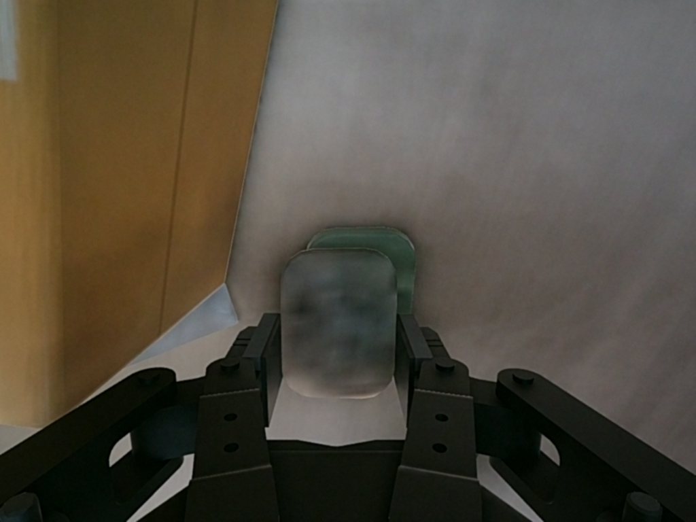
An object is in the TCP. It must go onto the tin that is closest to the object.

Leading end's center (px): [338, 323]
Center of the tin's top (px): [358, 299]
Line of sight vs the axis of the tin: 33 degrees
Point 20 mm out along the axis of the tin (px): [360, 334]
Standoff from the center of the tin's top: 10.5 mm
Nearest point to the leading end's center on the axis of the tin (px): [359, 316]
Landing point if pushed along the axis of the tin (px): [338, 305]
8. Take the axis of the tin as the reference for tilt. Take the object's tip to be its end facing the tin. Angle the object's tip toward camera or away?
toward
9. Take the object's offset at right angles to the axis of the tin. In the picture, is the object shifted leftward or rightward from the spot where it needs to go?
It's shifted leftward.
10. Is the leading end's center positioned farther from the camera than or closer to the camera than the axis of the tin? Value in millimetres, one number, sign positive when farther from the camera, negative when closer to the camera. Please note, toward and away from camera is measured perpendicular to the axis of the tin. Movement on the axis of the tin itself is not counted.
2.6
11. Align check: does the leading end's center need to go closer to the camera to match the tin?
Yes
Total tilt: 17 degrees
